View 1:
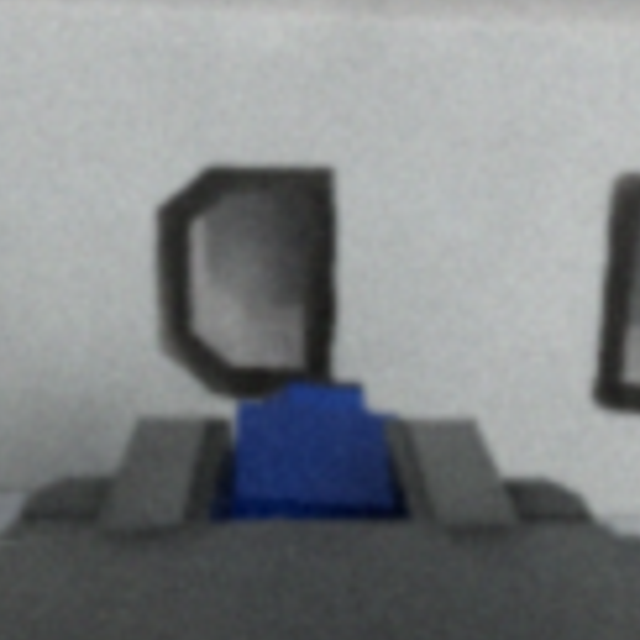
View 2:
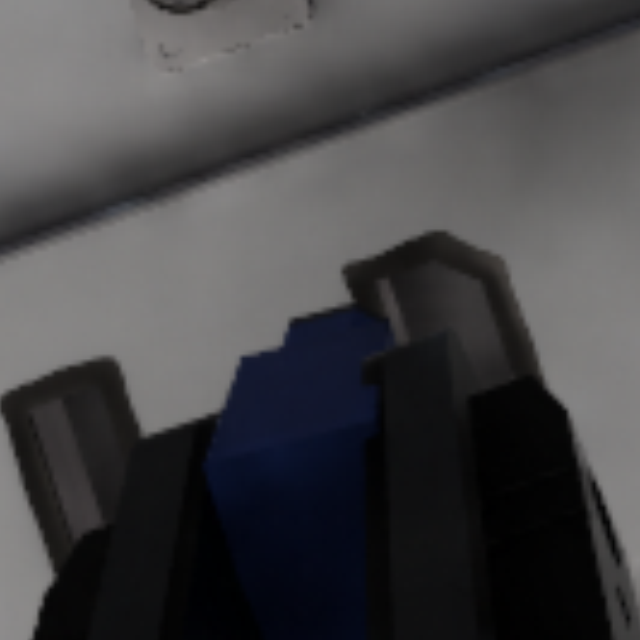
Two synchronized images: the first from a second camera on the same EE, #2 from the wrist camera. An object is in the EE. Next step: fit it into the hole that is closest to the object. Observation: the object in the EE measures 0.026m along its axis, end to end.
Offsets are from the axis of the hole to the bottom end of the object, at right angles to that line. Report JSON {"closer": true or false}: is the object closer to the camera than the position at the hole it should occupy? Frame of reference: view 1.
{"closer": false}
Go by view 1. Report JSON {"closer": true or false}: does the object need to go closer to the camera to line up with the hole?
{"closer": true}
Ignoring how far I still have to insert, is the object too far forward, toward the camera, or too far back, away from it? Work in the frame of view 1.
It's too far back.
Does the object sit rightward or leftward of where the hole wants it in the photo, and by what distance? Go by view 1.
Rightward, 6.9 mm
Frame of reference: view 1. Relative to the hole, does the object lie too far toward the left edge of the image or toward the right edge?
It lies too far toward the right edge.
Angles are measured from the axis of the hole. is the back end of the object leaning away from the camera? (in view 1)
no
